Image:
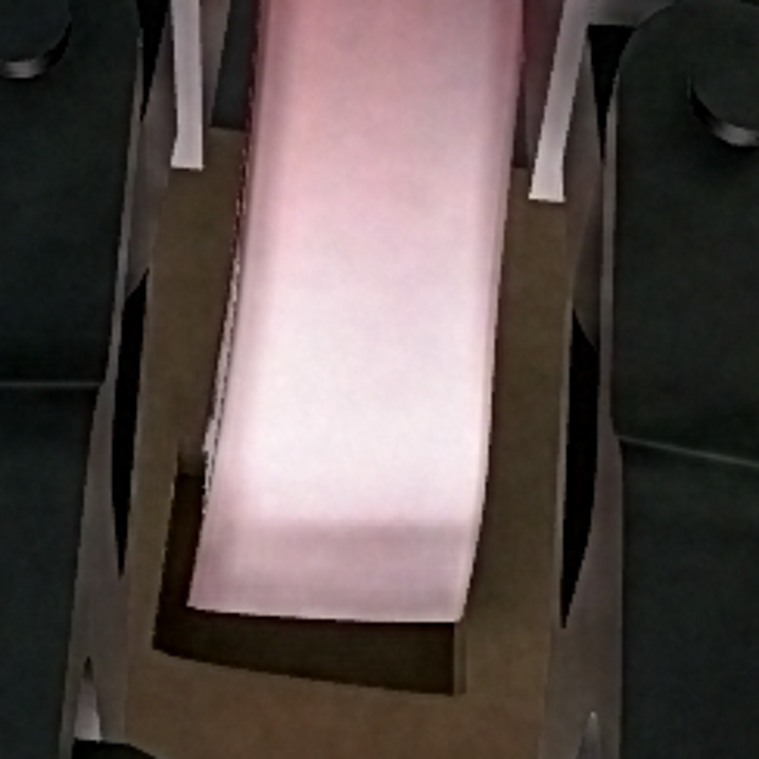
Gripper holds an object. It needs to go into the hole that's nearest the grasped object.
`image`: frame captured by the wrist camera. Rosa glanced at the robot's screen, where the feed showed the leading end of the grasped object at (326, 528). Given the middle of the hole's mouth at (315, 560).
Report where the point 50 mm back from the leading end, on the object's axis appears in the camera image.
(344, 315)
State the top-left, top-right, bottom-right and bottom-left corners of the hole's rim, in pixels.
(180, 433), (466, 473), (465, 701), (147, 656)
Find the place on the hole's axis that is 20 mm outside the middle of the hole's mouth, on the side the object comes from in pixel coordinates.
(331, 484)
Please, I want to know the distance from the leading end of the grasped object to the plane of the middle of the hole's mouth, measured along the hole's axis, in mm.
4 mm
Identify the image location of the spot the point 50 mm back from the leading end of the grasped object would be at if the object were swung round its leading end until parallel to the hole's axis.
(371, 313)
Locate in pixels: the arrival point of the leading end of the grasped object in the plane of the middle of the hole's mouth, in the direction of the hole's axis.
(322, 544)
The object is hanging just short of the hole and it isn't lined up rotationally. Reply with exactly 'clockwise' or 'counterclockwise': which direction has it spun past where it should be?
counterclockwise
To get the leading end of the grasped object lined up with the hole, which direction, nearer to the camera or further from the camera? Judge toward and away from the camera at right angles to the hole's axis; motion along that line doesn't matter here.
nearer
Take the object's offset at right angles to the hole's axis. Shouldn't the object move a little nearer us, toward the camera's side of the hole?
Yes
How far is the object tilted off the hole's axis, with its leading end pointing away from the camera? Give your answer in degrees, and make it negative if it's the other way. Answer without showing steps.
1.1
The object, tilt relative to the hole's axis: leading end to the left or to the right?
right
